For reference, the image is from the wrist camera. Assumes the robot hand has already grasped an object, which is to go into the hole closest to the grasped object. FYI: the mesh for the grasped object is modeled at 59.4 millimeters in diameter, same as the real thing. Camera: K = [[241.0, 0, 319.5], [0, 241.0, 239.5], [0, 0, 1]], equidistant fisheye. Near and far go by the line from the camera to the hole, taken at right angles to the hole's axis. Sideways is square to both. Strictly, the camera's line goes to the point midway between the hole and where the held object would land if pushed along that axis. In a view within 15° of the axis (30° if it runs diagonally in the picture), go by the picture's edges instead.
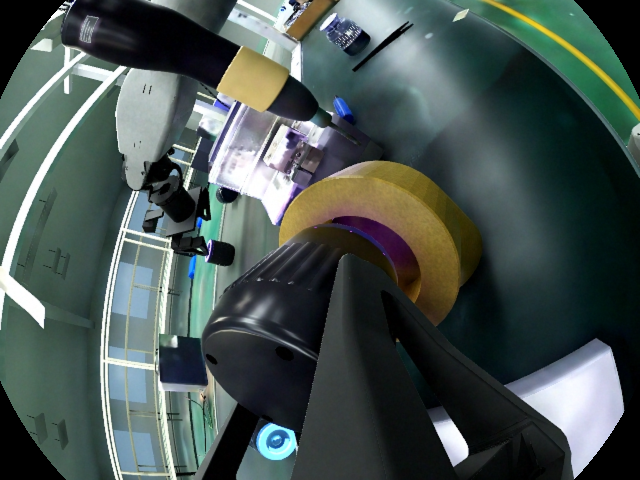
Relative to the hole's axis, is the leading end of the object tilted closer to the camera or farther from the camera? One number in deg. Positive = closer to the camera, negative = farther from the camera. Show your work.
If it were straight, the object would be seen about 45° from end-on
It's seen about 34° from end-on
Its back end leans 45 - 34 = 11° closer to the camera, so its leading end points farther from the camera
Final answer: -11

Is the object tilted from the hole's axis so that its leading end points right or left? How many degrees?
6 degrees left

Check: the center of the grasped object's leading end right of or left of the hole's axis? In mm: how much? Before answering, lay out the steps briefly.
Leading end at [336, 281], hole at [358, 275]
Gap along the axis ≈ 7.7 mm
Pushed straight in, it lands at [343, 272]
Its miss has a component of 14.3 px left
Scale that way ≈ 2.05 px/mm
Offset = 14.3 / 2.05 = 7.0 mm
Final answer: 7.0 mm left

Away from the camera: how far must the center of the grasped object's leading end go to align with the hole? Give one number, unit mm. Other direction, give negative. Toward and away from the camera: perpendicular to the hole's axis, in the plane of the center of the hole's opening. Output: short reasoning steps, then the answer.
Leading end at [336, 281], hole at [358, 275]
Gap along the axis ≈ 7.7 mm
Pushed straight in, it lands at [343, 272]
Its miss has a component of 6.9 px farther from the camera
Scale that way ≈ 1.54 px/mm
Offset = 6.9 / 1.54 = 4.5 mm
Final answer: -4.5
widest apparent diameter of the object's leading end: 120 px
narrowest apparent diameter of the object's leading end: 101 px
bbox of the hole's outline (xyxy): [305, 215, 421, 321]
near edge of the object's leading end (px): [367, 232]
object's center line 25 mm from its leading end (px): [319, 312]
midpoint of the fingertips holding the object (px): [310, 316]
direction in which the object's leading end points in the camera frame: [0.31, -0.35, 0.89]
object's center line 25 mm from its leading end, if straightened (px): [308, 315]
